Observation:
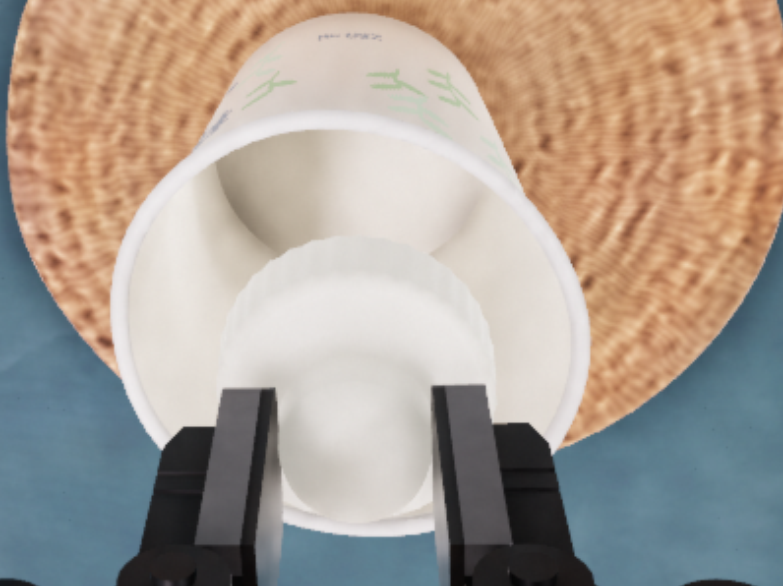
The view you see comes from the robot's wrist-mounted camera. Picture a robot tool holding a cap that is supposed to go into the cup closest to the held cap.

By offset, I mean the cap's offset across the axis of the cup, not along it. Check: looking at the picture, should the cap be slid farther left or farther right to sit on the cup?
Farther left
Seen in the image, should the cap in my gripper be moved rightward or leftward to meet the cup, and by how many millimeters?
Leftward, 1.0 mm
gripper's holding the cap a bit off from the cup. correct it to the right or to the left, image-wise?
to the left
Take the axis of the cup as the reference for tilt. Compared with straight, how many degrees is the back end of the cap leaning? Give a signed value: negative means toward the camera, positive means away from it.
-3.3°
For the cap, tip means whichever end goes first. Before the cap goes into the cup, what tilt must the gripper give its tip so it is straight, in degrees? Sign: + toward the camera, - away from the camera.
+3.3°
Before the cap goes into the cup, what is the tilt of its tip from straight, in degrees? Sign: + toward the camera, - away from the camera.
-3.3°
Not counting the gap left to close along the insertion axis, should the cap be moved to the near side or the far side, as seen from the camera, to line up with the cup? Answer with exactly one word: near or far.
far
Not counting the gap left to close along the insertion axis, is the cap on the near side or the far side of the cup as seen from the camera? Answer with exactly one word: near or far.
near
